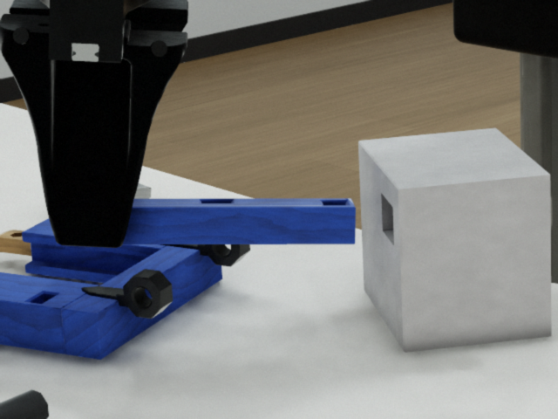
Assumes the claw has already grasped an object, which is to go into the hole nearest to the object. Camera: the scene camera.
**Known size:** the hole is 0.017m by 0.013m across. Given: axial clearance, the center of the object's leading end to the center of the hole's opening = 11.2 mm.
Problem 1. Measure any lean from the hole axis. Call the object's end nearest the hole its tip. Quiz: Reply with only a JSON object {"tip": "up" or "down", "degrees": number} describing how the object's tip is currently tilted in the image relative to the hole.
{"tip": "down", "degrees": 6}
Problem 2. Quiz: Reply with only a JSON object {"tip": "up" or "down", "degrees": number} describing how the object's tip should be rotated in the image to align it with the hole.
{"tip": "up", "degrees": 6}
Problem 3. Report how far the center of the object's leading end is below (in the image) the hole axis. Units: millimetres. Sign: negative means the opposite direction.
0
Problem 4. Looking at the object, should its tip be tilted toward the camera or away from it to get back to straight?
away
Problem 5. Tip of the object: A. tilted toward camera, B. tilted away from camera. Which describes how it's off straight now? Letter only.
A
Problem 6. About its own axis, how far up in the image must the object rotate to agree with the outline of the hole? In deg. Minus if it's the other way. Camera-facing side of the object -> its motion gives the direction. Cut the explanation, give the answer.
-6
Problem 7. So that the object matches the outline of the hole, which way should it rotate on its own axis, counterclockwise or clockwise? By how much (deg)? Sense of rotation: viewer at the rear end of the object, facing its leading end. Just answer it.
clockwise, 6°
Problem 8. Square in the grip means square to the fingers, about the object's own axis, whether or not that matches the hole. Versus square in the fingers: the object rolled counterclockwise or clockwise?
counterclockwise
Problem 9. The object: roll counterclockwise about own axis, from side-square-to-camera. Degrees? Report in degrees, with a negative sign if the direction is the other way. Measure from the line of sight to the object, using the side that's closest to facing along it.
-11
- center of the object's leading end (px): (353, 221)
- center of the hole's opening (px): (387, 219)
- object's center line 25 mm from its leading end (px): (275, 221)
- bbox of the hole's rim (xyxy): [381, 192, 394, 246]
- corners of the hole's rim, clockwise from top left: (381, 192), (392, 207), (394, 246), (382, 230)
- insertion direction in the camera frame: [0.99, -0.10, 0.14]
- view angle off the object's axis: 85°
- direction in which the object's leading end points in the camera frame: [1.00, 0.00, 0.04]
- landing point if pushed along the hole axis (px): (387, 217)
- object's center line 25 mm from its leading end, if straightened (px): (276, 228)
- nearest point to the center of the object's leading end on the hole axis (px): (353, 222)
